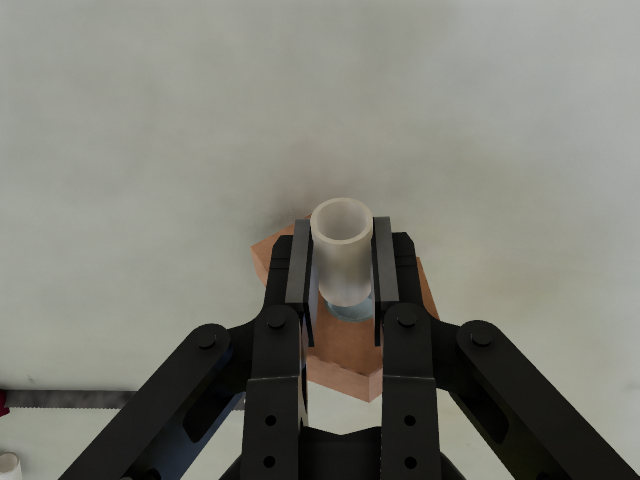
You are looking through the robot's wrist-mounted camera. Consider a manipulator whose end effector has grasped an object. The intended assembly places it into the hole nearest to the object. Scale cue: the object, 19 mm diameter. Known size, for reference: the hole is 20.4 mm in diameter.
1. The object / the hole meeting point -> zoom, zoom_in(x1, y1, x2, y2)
zoom_in(230, 170, 480, 420)
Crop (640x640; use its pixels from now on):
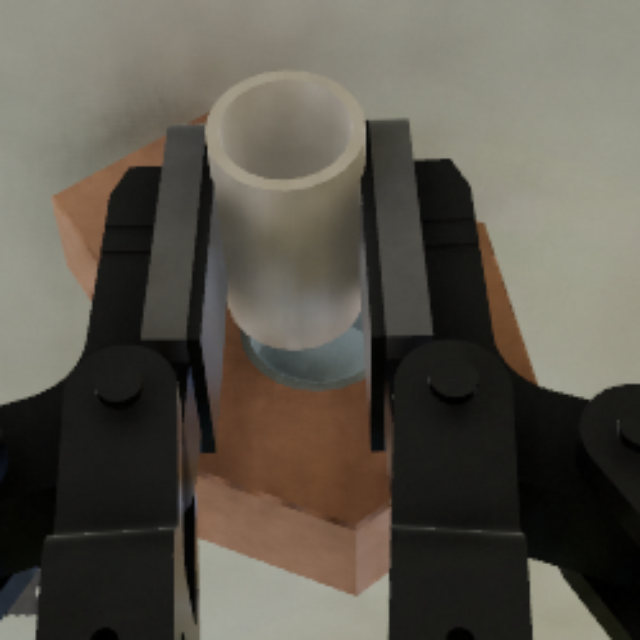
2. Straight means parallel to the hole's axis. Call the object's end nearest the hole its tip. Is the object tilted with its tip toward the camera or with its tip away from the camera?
It's tilted 5.2° with its tip away from the camera.
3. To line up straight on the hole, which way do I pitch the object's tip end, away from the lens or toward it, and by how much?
Toward the lens, 5.2°
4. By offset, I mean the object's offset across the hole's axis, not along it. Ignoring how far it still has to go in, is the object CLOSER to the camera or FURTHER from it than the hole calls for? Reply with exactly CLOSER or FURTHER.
CLOSER
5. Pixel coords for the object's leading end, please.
[295, 291]
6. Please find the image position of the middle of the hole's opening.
[317, 327]
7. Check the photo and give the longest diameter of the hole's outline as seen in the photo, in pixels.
138
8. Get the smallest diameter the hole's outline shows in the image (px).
108
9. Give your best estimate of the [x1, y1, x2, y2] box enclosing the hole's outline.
[248, 274, 386, 383]
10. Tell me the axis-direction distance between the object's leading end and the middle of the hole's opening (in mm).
15
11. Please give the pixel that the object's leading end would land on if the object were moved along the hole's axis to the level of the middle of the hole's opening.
[298, 356]
